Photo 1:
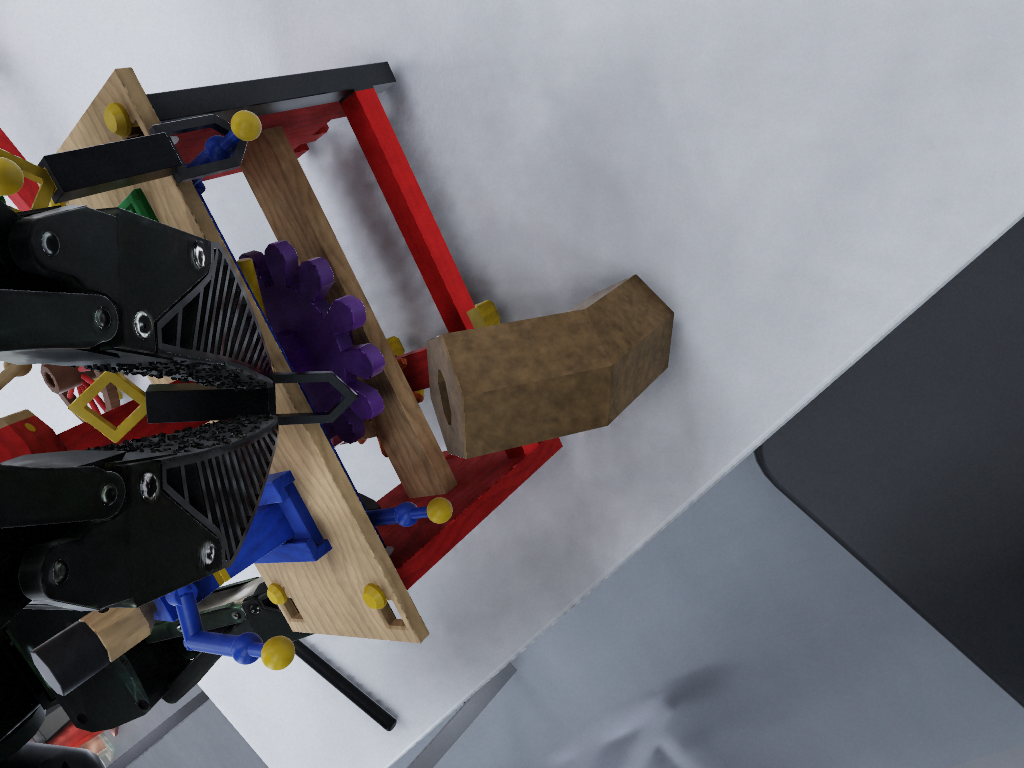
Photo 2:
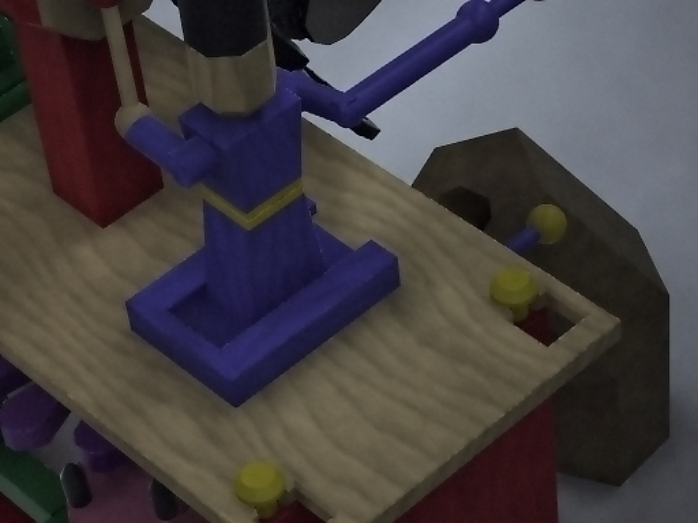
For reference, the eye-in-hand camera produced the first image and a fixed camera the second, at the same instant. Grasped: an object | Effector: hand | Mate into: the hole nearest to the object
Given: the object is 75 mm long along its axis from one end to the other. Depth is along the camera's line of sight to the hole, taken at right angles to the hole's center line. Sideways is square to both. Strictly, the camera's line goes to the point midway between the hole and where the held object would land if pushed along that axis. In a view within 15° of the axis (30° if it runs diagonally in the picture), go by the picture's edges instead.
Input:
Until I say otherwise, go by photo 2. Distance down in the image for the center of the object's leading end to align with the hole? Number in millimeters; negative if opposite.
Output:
1.5

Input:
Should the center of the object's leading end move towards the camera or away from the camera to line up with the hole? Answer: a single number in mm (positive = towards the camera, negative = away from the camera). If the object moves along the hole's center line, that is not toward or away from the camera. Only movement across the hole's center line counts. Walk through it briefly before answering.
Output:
Photo 2: leading end at [376, 135], hole at [461, 212]
Photo 1: leading end at [357, 395], hole at [444, 397]
Let g be the gap along the axis, d the offset away from photo 2's camera, and s the offset downward in photo 2
s ≈ -1.5 mm
In photo 2 it looks 23.8 mm out along the axis: 0.75 g + 0.66 d = 23.8
In photo 1 it looks -5.6 mm across the axis (down is positive): -0.98 d - 0.21 s = -5.6
Solving: g = 26.4 mm, d = 6.0 mm
So: 6.0

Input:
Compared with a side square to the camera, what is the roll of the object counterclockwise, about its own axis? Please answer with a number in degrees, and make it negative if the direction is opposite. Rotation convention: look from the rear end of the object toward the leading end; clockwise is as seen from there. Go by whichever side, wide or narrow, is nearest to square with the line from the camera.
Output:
-7

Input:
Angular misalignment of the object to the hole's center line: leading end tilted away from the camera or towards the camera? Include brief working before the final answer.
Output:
If it were straight, the object would be seen about 51° from end-on
It's seen about 60° from end-on
Its rear end leans 60 - 51 = 9° away from the camera, so its leading end points towards the camera
So: towards

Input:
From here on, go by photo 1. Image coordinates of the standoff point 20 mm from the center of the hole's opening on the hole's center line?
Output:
[381, 410]

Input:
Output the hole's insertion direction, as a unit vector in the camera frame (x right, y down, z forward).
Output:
[0.93, -0.19, 0.31]

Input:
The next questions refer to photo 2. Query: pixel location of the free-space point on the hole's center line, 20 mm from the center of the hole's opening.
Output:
[405, 167]

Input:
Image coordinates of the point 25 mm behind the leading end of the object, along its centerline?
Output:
[292, 68]

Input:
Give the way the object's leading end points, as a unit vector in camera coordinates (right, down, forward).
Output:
[0.69, 0.51, 0.51]

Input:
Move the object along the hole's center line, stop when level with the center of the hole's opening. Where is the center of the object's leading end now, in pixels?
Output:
[451, 195]

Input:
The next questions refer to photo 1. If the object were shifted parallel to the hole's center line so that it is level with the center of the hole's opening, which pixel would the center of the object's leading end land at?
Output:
[442, 379]
